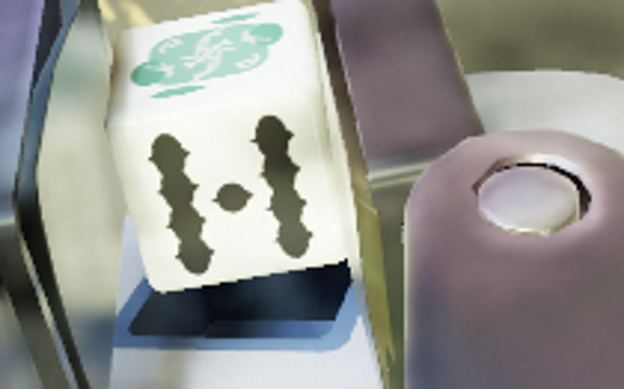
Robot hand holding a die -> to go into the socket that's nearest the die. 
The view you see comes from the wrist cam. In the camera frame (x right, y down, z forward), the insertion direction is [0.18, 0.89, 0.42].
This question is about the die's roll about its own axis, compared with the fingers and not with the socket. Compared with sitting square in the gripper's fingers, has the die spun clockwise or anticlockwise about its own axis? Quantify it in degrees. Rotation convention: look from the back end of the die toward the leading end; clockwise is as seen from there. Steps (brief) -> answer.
Across its leading end, its midline runs from (153, 241) to (344, 209)
Square in the fingers, that would run from (153, 240) to (345, 209)
So it's rolled about 1° anticlockwise
So: 1 degree anticlockwise

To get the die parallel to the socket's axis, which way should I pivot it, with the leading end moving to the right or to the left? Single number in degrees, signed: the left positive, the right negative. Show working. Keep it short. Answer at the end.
Leading end at (248, 225)
10 mm back along its center line: (226, 120)
If it were straight, that would be at (226, 113)
The difference has a component of 1.5 px to the left
At about 12.81 px/mm, that's 1.5 / 12.81 = 0.1 mm
Its back end leans asin(0.1 / 10) = 1° that way, so its leading end points to the right
So: 1

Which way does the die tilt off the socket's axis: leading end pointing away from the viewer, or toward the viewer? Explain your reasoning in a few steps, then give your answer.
Leading end at (248, 225)
10 mm back along its center line: (226, 120)
If it were straight, that would be at (226, 113)
The difference has a component of 5.6 px toward the viewer
At about 4.79 px/mm, that's 5.6 / 4.79 = 1.2 mm
Its back end leans asin(1.2 / 10) = 7° that way, so its leading end points away from the viewer
So: away

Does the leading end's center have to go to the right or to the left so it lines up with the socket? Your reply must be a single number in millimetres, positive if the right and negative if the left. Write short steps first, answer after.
Leading end at (248, 225), socket at (253, 280)
Gap along the axis ≈ 5.2 mm
Pushed straight in, it lands at (259, 280)
Its miss has a component of 6.2 px to the right
Scale that way ≈ 11.98 px/mm
Offset = 6.2 / 11.98 = 0.5 mm
So: -0.5

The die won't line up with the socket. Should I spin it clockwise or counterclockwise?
Spin it 18° clockwise.

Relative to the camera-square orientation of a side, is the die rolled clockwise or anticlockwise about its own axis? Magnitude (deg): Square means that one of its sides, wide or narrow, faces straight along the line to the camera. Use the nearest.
4 degrees clockwise

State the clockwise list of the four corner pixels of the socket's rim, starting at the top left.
(192, 231), (374, 228), (327, 339), (122, 336)

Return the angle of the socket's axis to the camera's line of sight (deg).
61
